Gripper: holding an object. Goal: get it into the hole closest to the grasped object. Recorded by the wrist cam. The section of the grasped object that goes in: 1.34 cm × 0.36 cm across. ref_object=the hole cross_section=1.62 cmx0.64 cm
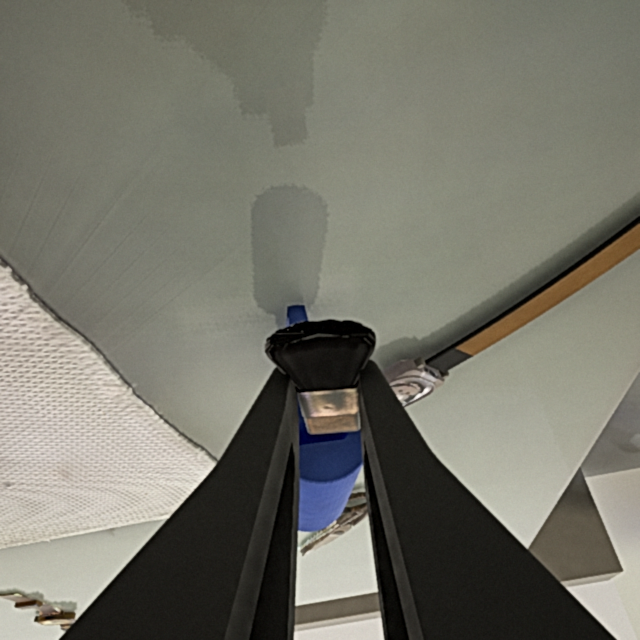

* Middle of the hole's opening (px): [319, 431]
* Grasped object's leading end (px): [334, 427]
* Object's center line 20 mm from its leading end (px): [327, 386]
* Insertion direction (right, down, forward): [-0.09, 0.59, 0.80]
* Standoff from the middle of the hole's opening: 22.6 mm
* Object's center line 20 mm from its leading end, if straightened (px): [345, 384]
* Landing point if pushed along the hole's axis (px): [324, 463]
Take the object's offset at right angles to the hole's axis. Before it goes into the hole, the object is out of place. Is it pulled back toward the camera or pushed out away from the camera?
Pulled back
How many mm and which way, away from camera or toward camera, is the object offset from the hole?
8.6 mm toward the camera.
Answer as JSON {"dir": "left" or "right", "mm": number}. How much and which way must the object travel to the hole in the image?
{"dir": "left", "mm": 3.2}
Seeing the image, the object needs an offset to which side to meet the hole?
The left
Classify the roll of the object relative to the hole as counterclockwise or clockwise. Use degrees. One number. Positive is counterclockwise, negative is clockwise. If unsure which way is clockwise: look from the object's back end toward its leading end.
-8
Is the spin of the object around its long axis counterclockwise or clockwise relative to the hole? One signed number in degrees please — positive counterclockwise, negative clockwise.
-8
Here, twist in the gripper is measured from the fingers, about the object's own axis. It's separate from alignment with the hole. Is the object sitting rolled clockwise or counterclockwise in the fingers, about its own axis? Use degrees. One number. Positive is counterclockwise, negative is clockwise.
1
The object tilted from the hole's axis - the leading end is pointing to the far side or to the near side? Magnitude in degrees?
4° to the far side
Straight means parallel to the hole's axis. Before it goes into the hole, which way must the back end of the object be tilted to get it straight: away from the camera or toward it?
The back end must be tilted 4° away from the camera.
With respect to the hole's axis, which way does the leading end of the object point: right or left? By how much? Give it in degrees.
10° right
